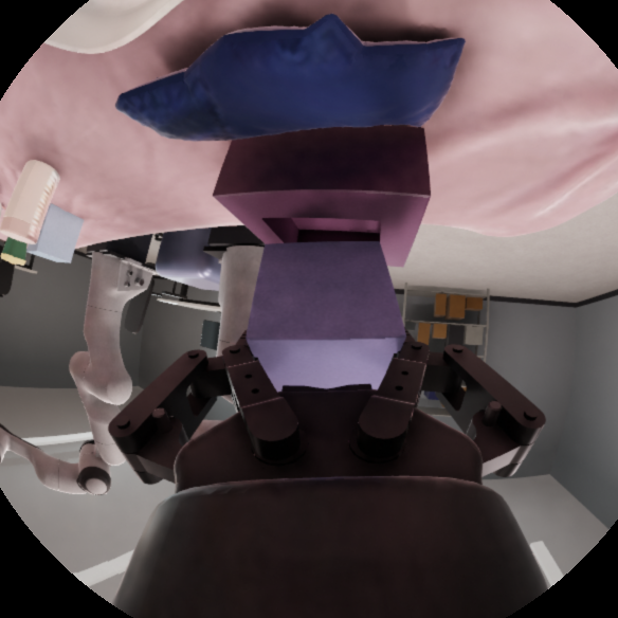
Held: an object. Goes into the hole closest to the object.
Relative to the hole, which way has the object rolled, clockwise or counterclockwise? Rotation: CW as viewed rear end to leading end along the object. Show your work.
Across its leading end, its midline runs from (273, 284) to (373, 281)
Matched to the hole, that would run from (274, 289) to (373, 276)
So it's rolled about 8° clockwise
Answer: clockwise

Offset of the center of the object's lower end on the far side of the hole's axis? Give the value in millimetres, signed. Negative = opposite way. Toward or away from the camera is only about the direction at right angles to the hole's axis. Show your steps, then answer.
Leading end at (323, 282), hole at (328, 241)
Gap along the axis ≈ 29.3 mm
Pushed straight in, it lands at (328, 243)
Its miss has a component of 2.3 px to the far side
Scale that way ≈ 0.49 px/mm
Offset = 2.3 / 0.49 = 4.7 mm
Answer: +4.7

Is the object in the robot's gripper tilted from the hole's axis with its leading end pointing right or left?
left

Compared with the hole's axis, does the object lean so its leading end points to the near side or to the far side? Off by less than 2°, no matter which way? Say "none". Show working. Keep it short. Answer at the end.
If it were straight, the object would be seen about 78° from end-on
It's seen about 44° from end-on
Its rear end leans 78 - 44 = 34° to the near side, so its leading end points to the far side
Answer: far side

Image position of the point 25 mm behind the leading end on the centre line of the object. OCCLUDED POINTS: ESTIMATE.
(324, 310)

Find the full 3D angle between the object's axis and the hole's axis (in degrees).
36
